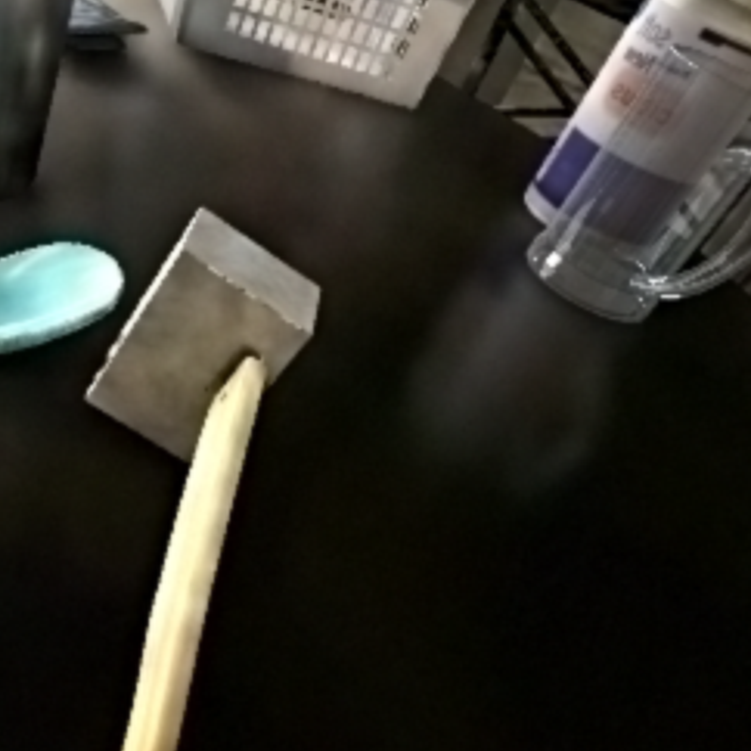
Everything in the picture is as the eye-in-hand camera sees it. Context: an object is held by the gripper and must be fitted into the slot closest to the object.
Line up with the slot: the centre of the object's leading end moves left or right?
Left

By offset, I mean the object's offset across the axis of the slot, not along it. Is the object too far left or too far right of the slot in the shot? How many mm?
Right, 3.1 mm

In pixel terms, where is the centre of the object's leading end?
(239, 384)

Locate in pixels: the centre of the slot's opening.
(233, 376)

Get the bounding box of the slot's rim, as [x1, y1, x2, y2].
[201, 341, 267, 409]

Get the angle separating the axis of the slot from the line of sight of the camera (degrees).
33

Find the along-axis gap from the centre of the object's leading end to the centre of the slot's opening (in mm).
1.6

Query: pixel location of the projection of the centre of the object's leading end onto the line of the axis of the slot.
(232, 378)

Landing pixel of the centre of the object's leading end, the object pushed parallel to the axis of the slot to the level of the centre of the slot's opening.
(240, 382)
